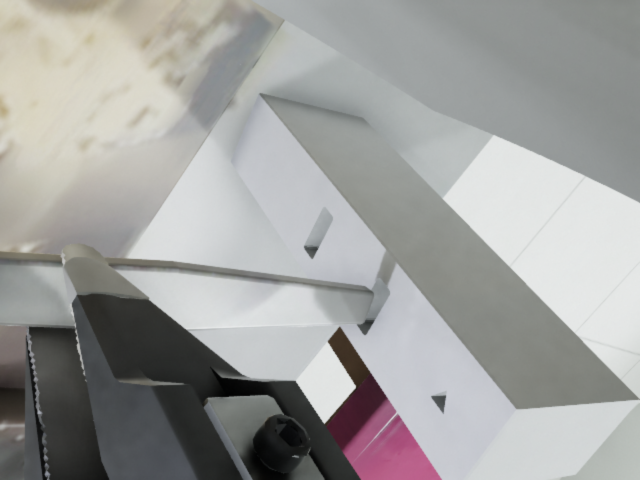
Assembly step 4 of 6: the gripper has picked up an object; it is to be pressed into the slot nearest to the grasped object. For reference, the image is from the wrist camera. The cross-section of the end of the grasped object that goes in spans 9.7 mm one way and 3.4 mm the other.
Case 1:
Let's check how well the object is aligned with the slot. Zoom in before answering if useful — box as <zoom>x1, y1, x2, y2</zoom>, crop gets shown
<zoom>200, 180, 420, 400</zoom>
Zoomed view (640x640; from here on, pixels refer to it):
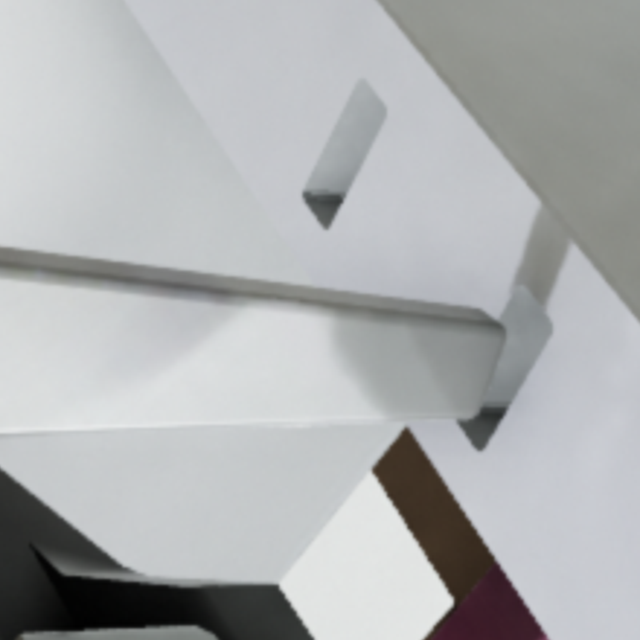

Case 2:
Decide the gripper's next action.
Roll the object 15° clockwise, as seen from its back end. Then push it straight in.
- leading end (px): [484, 363]
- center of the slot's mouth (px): [500, 368]
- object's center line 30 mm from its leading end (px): [63, 342]
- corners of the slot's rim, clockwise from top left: [520, 280], [556, 326], [480, 456], [447, 408]
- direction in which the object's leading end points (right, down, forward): [0.81, 0.09, 0.59]
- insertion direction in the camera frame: [0.80, 0.09, 0.59]
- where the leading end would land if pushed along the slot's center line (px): [502, 364]
